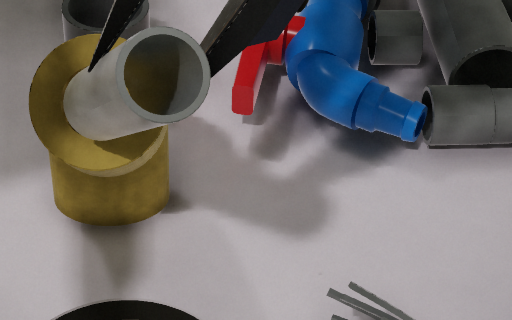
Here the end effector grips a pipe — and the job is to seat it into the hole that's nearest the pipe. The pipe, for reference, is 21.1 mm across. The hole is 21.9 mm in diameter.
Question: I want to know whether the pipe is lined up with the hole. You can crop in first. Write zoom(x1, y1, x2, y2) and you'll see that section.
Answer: zoom(0, 0, 230, 230)
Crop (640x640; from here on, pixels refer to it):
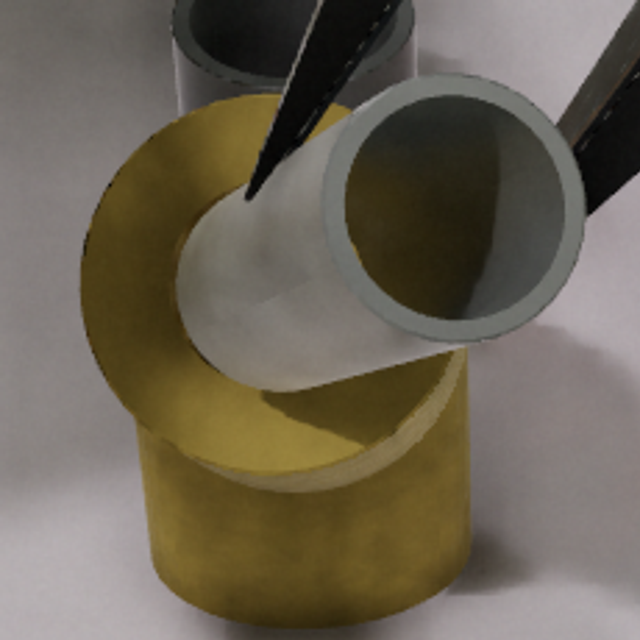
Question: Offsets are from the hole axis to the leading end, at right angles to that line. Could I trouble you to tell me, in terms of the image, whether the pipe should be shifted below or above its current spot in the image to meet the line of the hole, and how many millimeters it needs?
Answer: Above, 1.8 mm
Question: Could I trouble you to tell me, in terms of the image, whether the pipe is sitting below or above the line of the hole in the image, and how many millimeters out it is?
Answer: Below, 1.8 mm
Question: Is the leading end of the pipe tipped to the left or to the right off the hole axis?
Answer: left
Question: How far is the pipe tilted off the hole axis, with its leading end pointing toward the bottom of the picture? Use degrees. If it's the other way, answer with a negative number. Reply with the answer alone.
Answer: -1
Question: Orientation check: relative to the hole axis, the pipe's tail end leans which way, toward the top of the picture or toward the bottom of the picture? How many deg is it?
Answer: down, 1°
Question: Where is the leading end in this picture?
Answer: (280, 287)
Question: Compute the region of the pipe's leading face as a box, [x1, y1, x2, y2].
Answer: [175, 184, 383, 391]
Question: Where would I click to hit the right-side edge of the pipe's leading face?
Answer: (383, 290)
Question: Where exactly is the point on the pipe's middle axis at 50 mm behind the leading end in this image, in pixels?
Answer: (381, 241)
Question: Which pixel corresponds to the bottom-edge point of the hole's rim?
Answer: (272, 387)
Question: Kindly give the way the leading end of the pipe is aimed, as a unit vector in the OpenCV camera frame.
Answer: [-0.31, 0.03, 0.95]
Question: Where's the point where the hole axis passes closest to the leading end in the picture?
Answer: (265, 269)
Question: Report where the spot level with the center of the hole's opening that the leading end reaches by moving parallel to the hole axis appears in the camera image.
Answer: (288, 300)
